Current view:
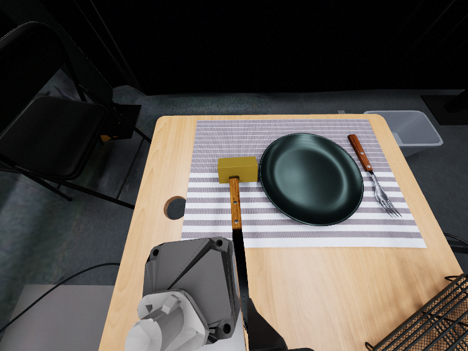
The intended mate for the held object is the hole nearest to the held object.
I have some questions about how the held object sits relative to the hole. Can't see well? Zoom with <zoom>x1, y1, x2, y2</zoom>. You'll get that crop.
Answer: <zoom>190, 130, 290, 230</zoom>
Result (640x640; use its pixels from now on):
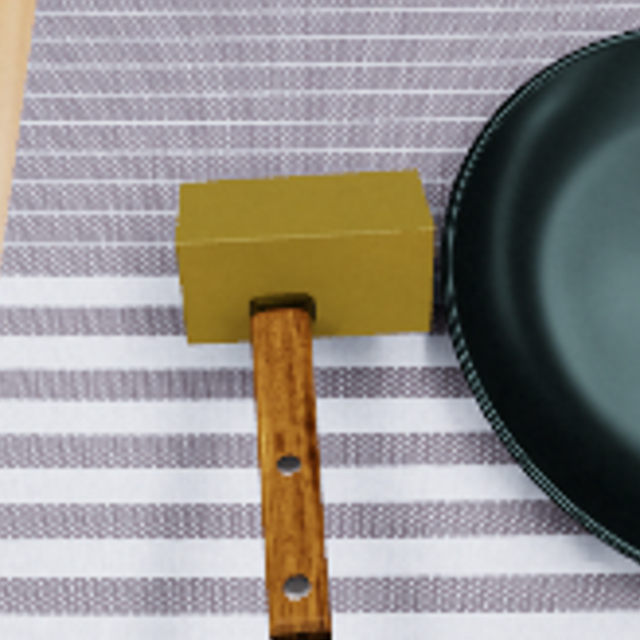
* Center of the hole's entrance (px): (282, 311)
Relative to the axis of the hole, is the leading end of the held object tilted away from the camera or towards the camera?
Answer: Towards
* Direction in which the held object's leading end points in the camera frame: [-0.05, -0.66, 0.75]
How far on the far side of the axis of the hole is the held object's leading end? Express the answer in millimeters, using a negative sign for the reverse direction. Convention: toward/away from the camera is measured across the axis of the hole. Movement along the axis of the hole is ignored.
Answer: -6
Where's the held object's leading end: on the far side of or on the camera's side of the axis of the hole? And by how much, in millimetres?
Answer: 6 mm to the camera's side
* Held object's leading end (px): (279, 317)
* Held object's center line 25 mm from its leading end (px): (284, 381)
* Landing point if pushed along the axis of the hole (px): (278, 294)
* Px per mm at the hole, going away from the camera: 2.8
